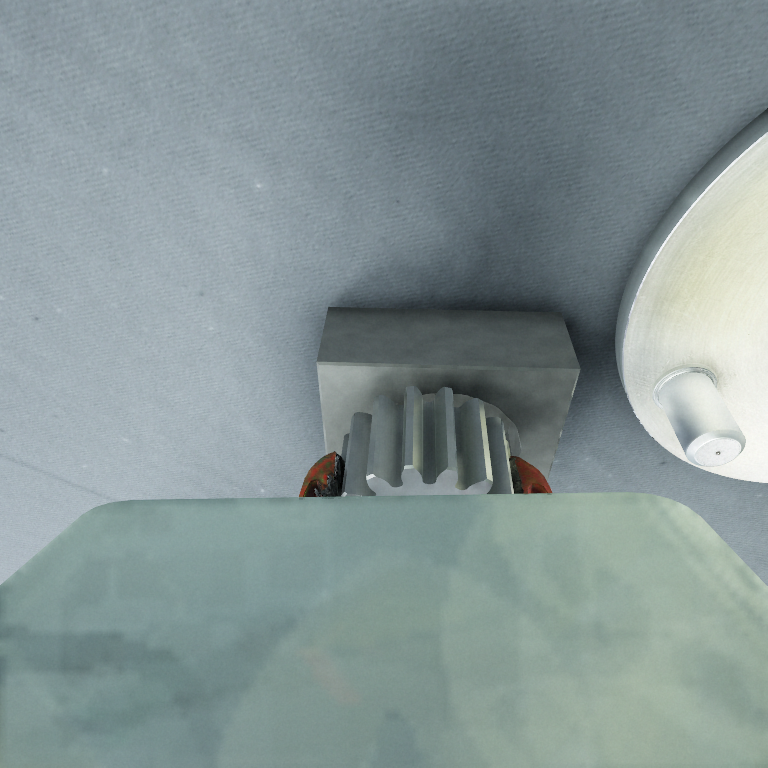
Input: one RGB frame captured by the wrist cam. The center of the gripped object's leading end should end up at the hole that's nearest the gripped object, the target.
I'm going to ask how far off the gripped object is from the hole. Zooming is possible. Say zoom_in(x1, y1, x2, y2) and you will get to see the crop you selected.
zoom_in(300, 280, 660, 640)
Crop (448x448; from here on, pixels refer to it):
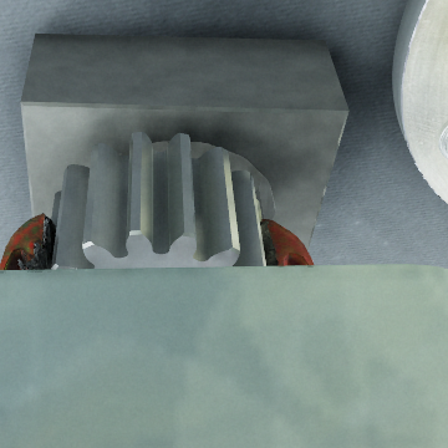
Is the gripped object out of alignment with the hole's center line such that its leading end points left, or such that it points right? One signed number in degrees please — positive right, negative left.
0
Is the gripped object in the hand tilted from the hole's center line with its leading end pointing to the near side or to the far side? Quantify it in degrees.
0°
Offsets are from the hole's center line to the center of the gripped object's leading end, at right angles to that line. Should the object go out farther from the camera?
Yes
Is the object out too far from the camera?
No
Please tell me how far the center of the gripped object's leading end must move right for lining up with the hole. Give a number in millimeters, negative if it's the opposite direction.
+4
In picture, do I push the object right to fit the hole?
Yes
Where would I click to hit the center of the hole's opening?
(175, 213)
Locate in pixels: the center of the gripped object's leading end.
(155, 204)
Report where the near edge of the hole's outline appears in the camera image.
(174, 140)
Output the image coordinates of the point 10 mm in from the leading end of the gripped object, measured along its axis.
(155, 241)
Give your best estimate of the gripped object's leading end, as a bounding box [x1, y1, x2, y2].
[55, 129, 257, 267]
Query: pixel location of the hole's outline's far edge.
(176, 274)
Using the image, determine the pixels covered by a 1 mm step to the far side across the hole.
3.0
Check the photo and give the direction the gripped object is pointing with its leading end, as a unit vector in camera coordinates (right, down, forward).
[0.05, -0.66, 0.75]
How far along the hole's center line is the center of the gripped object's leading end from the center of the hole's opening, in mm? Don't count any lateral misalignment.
8 mm
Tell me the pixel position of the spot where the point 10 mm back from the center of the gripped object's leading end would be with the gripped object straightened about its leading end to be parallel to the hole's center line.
(156, 241)
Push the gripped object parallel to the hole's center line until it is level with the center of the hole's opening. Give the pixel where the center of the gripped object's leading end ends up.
(155, 176)
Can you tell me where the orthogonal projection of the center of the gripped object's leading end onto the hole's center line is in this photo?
(176, 241)
